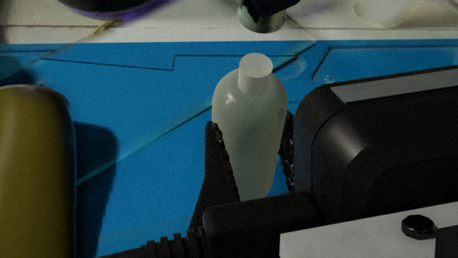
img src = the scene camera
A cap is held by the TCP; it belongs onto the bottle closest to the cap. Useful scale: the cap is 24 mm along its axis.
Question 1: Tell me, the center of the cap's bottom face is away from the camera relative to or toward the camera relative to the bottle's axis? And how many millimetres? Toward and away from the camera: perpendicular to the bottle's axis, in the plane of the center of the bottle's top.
away, 5.9 mm

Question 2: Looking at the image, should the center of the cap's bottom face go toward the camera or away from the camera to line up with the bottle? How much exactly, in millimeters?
toward, 5.9 mm

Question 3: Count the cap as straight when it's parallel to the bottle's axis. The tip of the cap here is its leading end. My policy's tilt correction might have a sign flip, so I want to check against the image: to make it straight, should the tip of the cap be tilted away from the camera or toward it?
The tip should be tilted away from the camera.
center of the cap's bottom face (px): [261, 17]
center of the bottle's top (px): [256, 65]
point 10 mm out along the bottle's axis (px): [258, 43]
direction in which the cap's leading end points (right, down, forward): [-0.08, 0.61, 0.79]
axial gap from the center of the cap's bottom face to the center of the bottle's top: 15.2 mm
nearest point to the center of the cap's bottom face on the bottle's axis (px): [260, 30]
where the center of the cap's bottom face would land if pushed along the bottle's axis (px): [257, 51]
